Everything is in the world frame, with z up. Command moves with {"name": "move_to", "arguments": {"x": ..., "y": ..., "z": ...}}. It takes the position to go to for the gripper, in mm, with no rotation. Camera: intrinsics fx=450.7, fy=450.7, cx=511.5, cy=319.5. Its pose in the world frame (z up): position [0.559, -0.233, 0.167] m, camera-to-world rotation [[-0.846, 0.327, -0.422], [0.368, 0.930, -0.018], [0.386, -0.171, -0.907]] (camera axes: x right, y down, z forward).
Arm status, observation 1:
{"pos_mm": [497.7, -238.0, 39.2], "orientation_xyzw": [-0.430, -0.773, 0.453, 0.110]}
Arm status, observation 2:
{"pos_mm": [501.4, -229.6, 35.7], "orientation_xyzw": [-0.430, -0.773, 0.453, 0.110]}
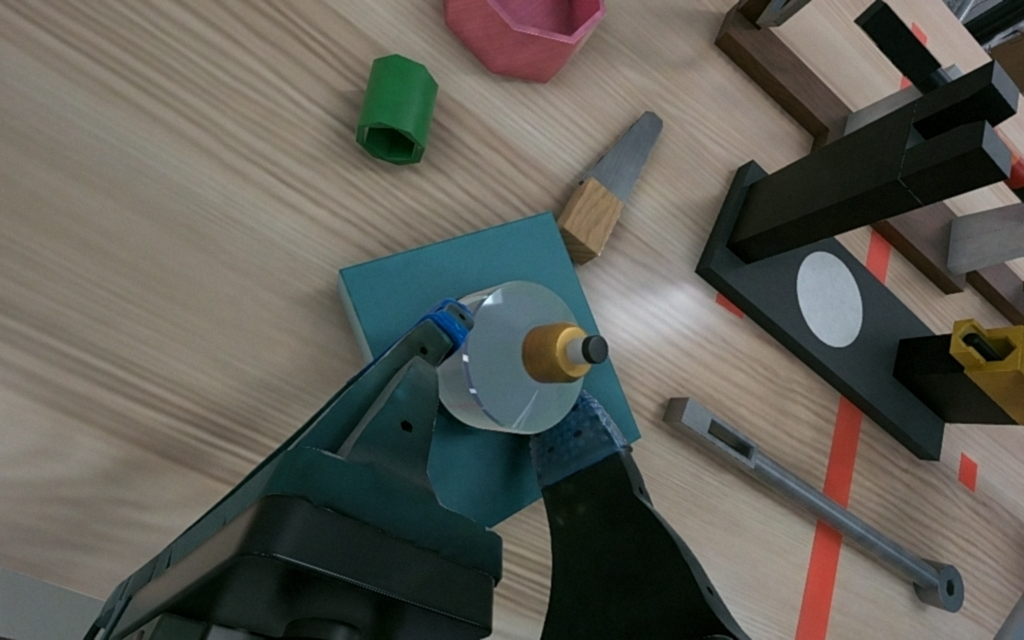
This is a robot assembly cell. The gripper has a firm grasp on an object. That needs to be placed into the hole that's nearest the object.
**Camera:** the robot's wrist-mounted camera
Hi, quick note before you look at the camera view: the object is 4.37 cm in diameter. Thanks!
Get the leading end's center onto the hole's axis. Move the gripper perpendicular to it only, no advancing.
{"name": "move_to", "arguments": {"x": 501.5, "y": -229.7, "z": 35.7}}

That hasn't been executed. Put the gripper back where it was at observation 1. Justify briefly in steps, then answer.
Now at [501.4, -229.6, 35.7]
Move by [-3.7, -8.4, 3.5]
x: 501.4 - 3.7 = 497.7
y: -229.6 - 8.4 = -238.0
z: 35.7 + 3.5 = 39.2
=> {"name": "move_to", "arguments": {"x": 497.7, "y": -238.0, "z": 39.2}}

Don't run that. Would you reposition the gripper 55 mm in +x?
{"name": "move_to", "arguments": {"x": 556.4, "y": -229.6, "z": 35.7}}

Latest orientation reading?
[-0.430, -0.773, 0.453, 0.110]
